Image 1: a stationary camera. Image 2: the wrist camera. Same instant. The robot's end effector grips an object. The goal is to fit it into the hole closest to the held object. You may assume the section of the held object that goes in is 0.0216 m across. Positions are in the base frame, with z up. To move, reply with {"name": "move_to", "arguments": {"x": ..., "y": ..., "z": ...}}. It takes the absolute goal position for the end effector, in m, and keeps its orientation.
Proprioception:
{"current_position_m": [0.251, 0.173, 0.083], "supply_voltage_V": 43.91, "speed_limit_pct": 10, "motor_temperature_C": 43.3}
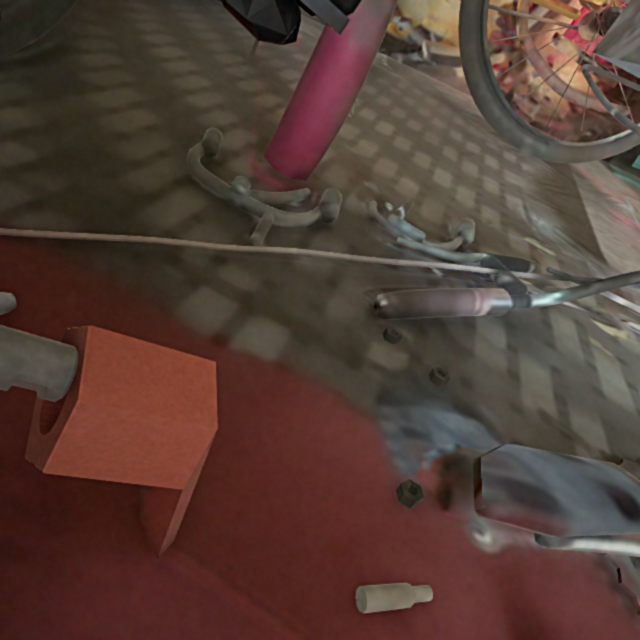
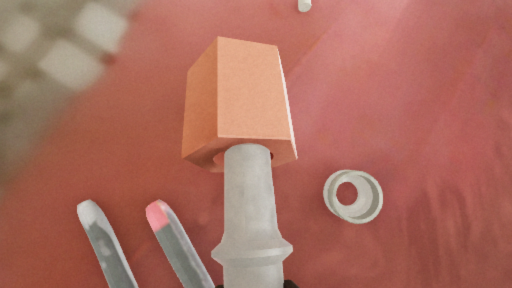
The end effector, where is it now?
[0.251, 0.173, 0.083]
